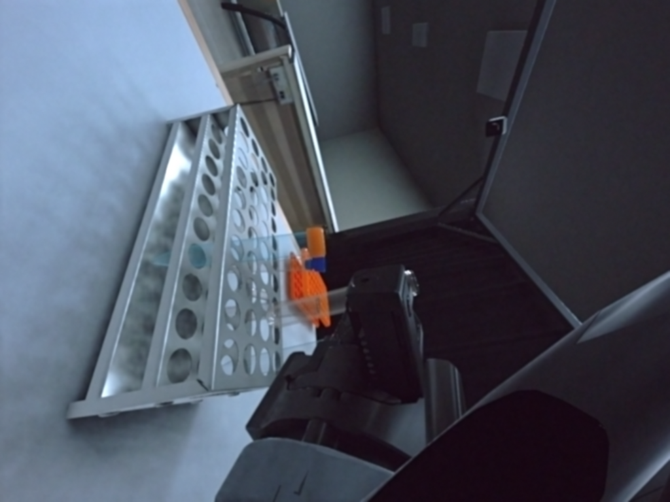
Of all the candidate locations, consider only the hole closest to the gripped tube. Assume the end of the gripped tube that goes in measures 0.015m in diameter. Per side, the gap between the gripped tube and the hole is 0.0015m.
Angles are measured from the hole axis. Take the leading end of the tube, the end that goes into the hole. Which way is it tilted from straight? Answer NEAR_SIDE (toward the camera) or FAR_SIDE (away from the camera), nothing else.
FAR_SIDE
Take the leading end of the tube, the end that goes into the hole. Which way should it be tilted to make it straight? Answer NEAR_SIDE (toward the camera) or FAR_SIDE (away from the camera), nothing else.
NEAR_SIDE
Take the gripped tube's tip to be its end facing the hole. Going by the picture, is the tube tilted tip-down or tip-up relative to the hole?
tip-down
